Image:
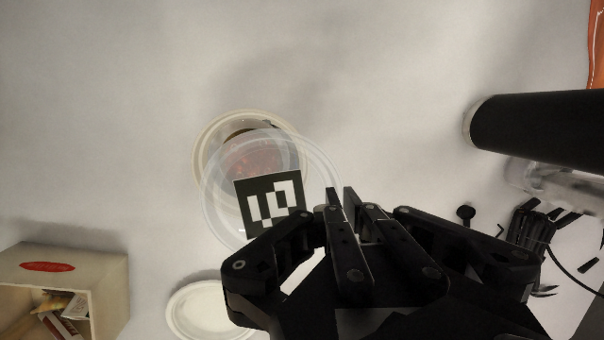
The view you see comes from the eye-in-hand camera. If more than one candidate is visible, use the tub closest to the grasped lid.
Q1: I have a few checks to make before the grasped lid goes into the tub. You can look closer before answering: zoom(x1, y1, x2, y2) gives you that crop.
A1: zoom(60, 30, 370, 340)
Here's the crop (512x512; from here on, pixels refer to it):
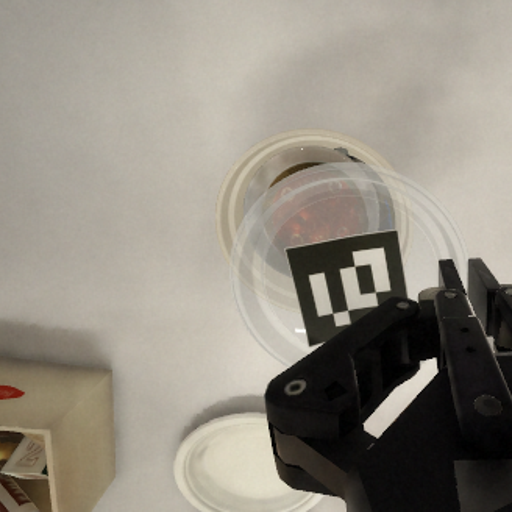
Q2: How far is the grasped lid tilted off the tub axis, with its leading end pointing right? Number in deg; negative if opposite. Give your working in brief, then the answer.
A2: Leading end at [353, 278]
10 mm back along its center line: [351, 287]
If it were straight, that would be at [352, 287]
The difference has a component of 1.4 px left
At about 2.02 px/mm, that's 1.4 / 2.02 = 0.7 mm
Its tail end leans asin(0.7 / 10) = 4° that way, so its leading end points right
Answer: 4
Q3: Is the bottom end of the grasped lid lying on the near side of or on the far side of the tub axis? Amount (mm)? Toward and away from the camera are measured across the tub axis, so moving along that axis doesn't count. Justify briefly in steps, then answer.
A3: Leading end at [353, 278], tub at [317, 230]
Gap along the axis ≈ 29.8 mm
Pushed straight in, it lands at [355, 256]
Its miss has a component of 16.0 px to the far side
Scale that way ≈ 1.57 px/mm
Offset = 16.0 / 1.57 = 10.2 mm
Answer: Far side, 10.2 mm
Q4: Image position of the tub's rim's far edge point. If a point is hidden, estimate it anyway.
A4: [297, 309]
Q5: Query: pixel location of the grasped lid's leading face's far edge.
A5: [329, 360]
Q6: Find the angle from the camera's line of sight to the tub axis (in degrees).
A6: 20°
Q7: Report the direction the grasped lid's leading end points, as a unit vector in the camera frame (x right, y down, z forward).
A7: [-0.03, -0.27, 0.96]
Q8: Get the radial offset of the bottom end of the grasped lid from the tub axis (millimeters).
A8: 27.6 mm
